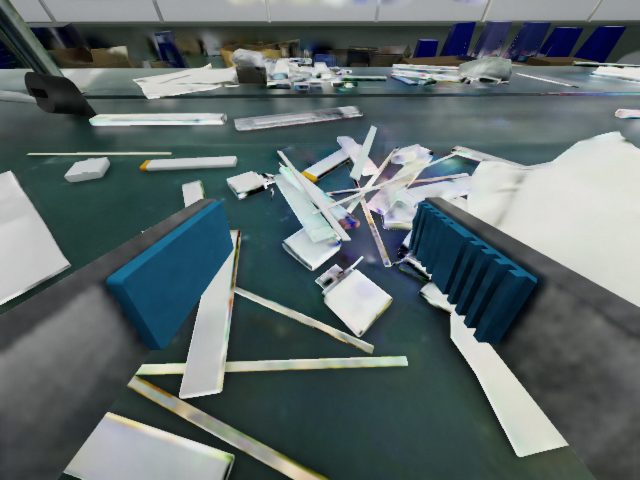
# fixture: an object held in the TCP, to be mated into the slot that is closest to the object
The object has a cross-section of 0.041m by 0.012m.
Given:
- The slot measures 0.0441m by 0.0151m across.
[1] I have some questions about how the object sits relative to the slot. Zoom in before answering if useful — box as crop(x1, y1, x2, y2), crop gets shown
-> crop(0, 60, 110, 170)
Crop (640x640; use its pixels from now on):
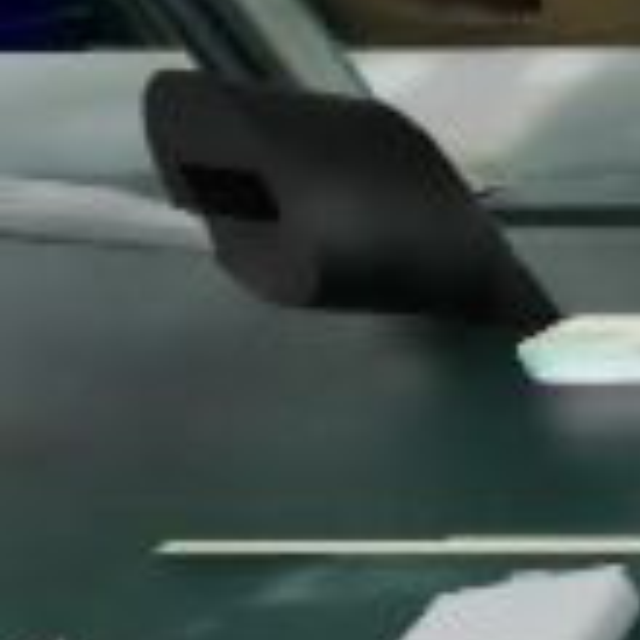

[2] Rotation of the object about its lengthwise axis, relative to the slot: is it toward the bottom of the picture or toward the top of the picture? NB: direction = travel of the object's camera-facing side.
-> Down

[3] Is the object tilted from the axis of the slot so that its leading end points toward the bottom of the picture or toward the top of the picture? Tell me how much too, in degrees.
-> Down, 1°

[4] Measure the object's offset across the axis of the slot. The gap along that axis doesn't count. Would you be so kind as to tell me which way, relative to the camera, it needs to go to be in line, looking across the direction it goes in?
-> Away from the camera

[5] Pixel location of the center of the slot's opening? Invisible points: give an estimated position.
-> (230, 193)

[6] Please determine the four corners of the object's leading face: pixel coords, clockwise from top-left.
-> (107, 186), (203, 218), (219, 260), (124, 228)

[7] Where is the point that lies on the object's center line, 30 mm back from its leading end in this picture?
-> (23, 209)

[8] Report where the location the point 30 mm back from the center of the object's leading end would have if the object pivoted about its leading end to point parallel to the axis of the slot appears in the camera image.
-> (23, 211)

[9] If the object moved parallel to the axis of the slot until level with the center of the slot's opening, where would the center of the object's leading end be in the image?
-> (275, 232)
